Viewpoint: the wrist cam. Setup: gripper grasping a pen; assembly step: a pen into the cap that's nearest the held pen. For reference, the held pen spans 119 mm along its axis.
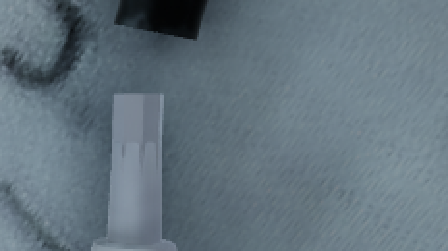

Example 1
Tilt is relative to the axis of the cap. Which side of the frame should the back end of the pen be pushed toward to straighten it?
Left
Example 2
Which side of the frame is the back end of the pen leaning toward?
Right
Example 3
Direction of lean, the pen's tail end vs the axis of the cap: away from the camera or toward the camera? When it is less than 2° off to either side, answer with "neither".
toward
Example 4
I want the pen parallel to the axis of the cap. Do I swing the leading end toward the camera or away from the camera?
toward
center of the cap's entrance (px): (154, 32)
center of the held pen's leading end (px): (138, 93)
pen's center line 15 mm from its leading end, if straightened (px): (119, 173)
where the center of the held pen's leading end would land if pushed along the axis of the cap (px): (153, 31)
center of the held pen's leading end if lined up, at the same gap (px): (139, 92)
